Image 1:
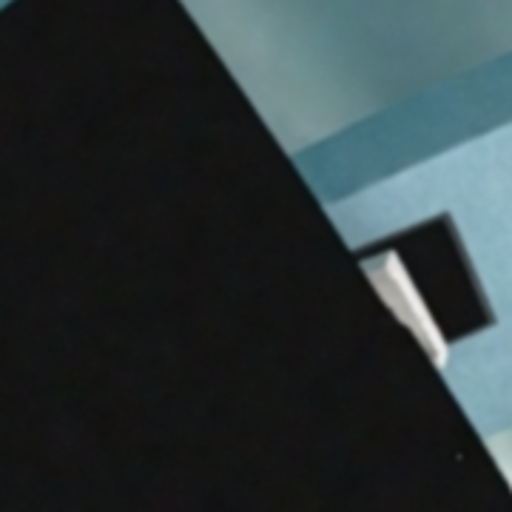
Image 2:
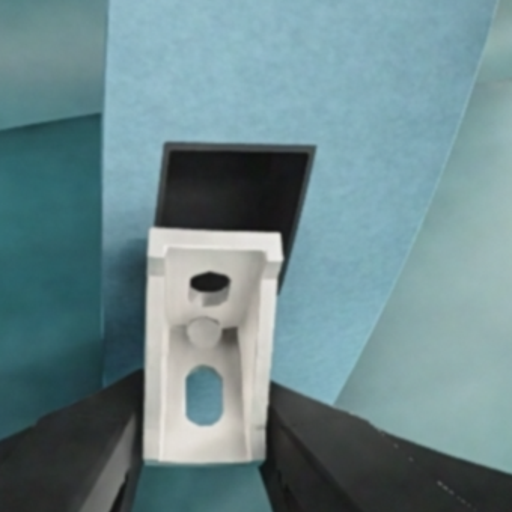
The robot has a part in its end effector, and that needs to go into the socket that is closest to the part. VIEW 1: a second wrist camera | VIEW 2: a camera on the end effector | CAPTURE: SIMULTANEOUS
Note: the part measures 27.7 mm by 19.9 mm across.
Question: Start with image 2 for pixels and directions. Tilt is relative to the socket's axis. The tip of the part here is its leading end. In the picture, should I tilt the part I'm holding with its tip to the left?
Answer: Yes
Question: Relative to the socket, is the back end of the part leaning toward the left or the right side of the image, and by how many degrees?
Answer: Toward the left side, 10 degrees
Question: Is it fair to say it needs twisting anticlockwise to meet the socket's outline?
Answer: No
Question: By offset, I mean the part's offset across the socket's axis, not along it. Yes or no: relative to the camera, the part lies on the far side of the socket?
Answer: Yes
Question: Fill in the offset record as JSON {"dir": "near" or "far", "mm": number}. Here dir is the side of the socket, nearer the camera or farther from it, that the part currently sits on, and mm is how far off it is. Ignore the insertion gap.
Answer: {"dir": "far", "mm": 4.1}
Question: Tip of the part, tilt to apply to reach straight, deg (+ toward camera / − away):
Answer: -11°
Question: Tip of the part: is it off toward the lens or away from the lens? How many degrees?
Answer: Toward the lens, 11°
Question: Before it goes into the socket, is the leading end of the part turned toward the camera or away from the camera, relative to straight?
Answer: toward
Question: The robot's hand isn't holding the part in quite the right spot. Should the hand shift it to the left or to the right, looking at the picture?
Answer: It should shift it to the right.
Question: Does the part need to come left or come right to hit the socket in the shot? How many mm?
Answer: Right, 5.1 mm
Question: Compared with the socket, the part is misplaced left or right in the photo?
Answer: Left
